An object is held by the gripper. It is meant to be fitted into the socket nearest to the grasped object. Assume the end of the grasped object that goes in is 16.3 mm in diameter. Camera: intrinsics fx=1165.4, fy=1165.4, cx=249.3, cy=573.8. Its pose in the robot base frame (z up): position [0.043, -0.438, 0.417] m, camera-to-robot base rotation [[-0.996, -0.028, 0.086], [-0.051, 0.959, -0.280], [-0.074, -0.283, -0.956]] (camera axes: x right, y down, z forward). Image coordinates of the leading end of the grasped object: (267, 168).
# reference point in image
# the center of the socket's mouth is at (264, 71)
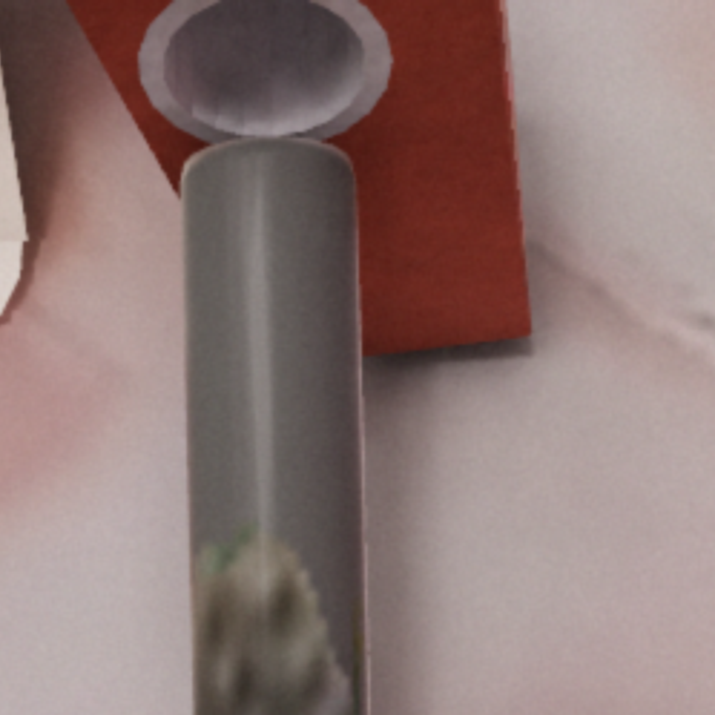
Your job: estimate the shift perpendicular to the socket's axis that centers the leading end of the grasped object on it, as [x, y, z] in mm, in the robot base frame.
[-0.3, 0.0, 8.4]

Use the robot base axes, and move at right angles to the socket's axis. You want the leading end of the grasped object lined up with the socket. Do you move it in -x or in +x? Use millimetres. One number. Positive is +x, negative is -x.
-0.3

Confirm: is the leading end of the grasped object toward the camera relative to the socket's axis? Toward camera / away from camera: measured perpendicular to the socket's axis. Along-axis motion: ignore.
No

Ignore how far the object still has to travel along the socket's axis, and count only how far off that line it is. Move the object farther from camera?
No

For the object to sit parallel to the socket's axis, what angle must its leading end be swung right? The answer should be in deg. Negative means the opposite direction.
+1

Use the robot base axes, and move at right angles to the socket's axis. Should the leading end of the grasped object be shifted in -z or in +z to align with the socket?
+z

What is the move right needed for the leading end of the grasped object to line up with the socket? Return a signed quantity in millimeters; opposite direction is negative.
-0.2

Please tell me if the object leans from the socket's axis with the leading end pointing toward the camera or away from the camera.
Toward

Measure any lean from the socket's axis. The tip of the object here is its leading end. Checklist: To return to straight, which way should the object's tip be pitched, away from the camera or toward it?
The tip should be pitched 16° away from the camera.

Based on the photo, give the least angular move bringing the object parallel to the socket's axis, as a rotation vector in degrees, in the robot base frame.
[16, 1, 0]

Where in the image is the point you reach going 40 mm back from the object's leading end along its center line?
(276, 598)

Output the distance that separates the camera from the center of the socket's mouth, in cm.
11.0 cm

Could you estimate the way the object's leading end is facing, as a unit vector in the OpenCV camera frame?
[-0.02, -1.00, 0.01]

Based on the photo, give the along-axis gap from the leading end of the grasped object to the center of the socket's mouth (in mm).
3.7 mm

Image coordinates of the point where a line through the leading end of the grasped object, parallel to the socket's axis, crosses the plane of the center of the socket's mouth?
(267, 134)

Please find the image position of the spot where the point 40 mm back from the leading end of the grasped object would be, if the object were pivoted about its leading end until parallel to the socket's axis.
(268, 581)
